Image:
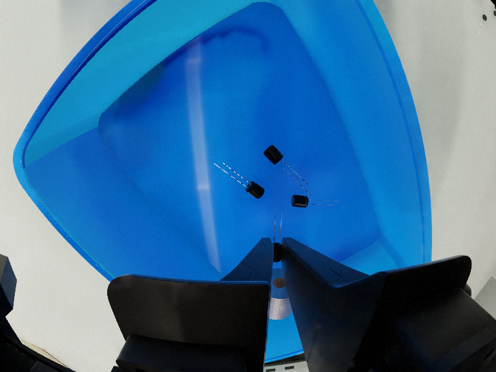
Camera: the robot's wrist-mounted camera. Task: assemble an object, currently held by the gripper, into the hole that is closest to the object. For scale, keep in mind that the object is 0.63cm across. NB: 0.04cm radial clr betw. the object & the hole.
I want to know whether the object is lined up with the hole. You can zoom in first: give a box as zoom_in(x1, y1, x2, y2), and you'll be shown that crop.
zoom_in(220, 200, 320, 300)
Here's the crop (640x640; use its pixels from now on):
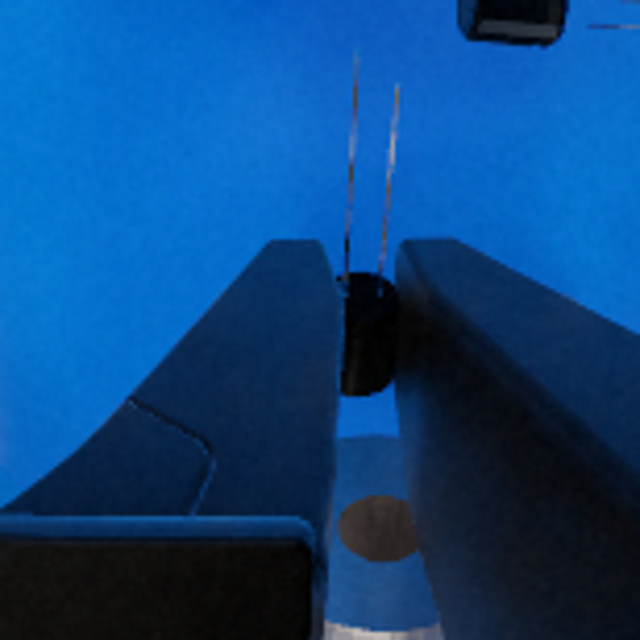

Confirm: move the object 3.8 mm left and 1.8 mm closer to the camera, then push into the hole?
Not yet. That move goes the wrong way. Move the object 3.8 mm right and 1.8 mm closer to the camera. Then slide it straight in.
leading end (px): (353, 372)
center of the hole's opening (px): (382, 528)
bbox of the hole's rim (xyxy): [337, 495, 426, 562]
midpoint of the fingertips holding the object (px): (342, 308)
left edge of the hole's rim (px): (337, 523)
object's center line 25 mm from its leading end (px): (381, 100)
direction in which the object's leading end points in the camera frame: [0.00, 0.89, 0.46]
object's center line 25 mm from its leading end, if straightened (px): (380, 100)
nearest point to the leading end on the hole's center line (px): (402, 394)
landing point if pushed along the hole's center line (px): (338, 506)
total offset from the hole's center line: 4.2 mm
